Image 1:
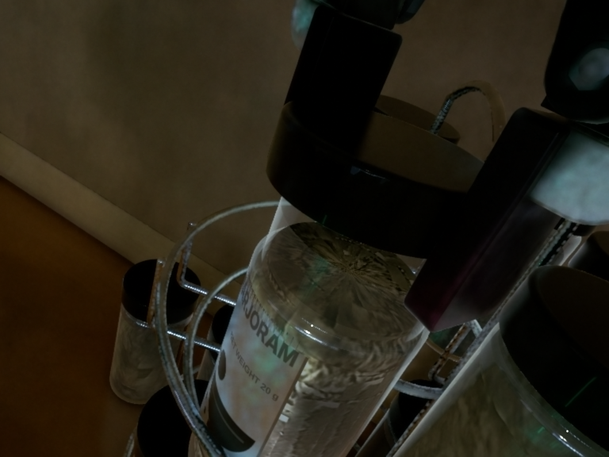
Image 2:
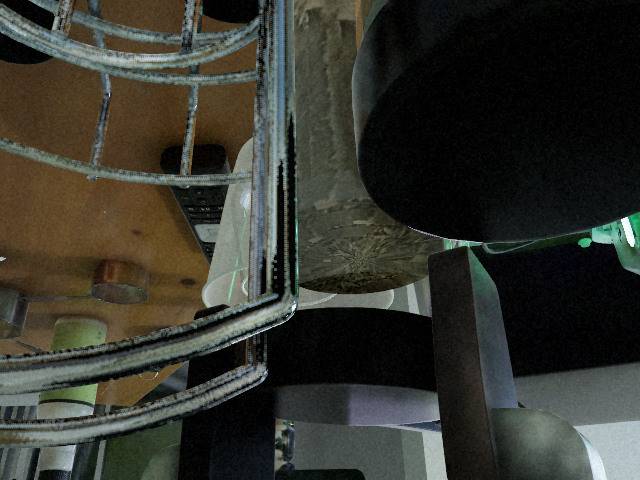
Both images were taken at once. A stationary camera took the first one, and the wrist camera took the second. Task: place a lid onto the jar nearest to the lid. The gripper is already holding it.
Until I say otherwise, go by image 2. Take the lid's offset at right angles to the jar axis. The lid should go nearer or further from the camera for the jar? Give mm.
Nearer, 1.7 mm.

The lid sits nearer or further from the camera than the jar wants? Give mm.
Further, 1.7 mm.

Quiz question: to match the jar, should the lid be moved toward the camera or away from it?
Toward it

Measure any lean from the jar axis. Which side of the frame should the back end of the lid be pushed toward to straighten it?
Right

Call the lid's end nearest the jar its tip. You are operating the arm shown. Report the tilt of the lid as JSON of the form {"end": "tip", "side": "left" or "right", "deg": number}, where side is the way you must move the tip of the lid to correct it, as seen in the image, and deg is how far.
{"end": "tip", "side": "left", "deg": 3}

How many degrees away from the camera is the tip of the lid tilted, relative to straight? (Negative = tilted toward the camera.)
-2°

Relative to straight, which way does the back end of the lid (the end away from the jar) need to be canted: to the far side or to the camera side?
Camera side

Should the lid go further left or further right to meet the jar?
right
